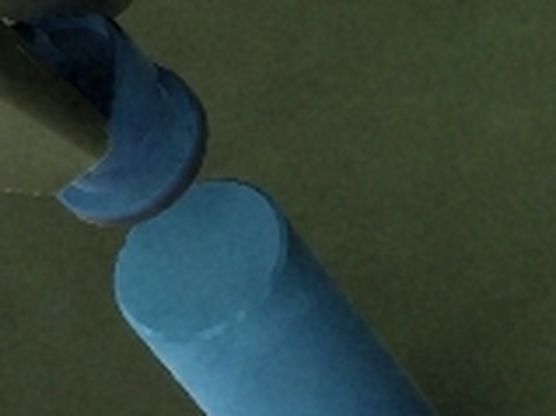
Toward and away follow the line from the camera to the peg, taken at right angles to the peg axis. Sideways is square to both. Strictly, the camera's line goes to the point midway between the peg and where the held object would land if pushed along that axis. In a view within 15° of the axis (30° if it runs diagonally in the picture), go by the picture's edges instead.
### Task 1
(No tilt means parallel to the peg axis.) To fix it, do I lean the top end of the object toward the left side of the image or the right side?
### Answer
Right side
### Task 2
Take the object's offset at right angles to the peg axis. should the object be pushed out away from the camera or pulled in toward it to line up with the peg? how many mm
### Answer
pulled in toward the camera, 6.1 mm
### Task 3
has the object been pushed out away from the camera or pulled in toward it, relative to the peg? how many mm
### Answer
pushed out away from the camera, 6.1 mm
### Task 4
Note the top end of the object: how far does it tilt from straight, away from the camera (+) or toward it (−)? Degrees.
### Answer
-6.0°
